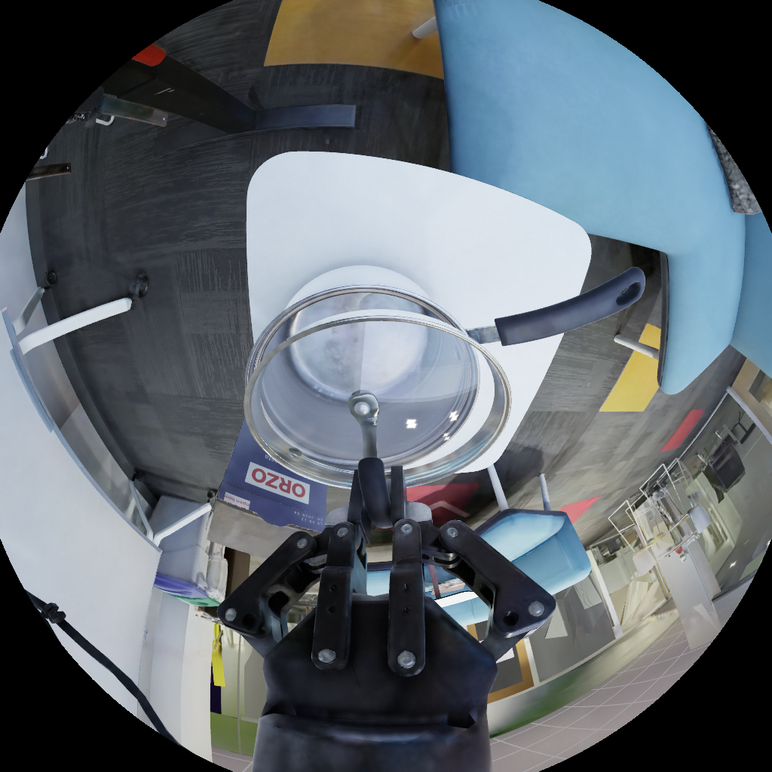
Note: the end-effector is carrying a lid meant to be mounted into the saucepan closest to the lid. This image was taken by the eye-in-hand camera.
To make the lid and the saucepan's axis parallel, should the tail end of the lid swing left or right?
right
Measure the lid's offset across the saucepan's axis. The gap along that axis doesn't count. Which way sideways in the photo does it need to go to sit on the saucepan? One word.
left
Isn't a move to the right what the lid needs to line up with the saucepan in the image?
No
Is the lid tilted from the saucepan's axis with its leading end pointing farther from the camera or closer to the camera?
closer
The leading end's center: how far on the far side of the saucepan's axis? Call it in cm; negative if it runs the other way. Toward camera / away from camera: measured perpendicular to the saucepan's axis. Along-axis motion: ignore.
-0.7
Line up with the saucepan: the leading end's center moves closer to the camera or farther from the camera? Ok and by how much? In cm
0.7 cm farther
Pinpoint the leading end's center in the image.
(378, 416)
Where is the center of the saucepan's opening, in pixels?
(363, 403)
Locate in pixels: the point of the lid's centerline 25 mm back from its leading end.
(379, 448)
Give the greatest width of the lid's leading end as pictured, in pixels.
239
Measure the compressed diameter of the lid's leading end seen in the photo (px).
163
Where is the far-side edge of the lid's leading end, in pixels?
(381, 472)
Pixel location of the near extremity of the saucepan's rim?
(354, 288)
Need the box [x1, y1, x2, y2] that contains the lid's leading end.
[257, 308, 496, 472]
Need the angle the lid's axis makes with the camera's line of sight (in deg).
51
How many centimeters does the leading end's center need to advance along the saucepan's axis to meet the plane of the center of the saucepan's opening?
2.3 cm
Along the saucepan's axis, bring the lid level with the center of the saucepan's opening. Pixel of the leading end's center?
(375, 394)
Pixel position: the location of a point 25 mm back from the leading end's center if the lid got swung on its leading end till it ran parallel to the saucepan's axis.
(381, 445)
